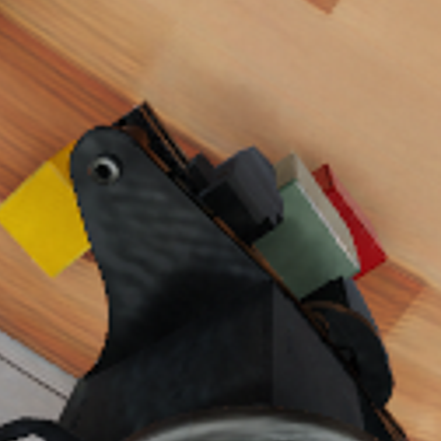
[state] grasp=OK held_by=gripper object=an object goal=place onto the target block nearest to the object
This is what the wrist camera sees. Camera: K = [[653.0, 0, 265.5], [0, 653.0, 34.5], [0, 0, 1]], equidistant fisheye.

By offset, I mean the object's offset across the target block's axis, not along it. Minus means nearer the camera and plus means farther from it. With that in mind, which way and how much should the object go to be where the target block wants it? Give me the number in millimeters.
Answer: +15 mm
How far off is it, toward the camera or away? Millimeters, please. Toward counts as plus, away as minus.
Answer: +15 mm
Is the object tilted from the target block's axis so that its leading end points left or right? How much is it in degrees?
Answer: Right, 1 degree
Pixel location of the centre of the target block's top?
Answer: [322, 251]
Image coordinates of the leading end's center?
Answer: [279, 218]
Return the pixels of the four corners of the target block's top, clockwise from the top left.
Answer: [253, 241], [334, 186], [389, 260], [310, 312]
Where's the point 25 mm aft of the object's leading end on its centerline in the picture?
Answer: [279, 252]
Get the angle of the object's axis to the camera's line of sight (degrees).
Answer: 20 degrees
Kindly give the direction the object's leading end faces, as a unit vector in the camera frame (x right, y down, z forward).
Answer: [0.02, -0.06, 1.00]
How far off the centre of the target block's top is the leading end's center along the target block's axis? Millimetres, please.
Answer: Unclear from this far: roughly 1 to 22 mm. A closer look would settle it.
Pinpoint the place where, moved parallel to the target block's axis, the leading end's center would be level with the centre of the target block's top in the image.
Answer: [279, 209]
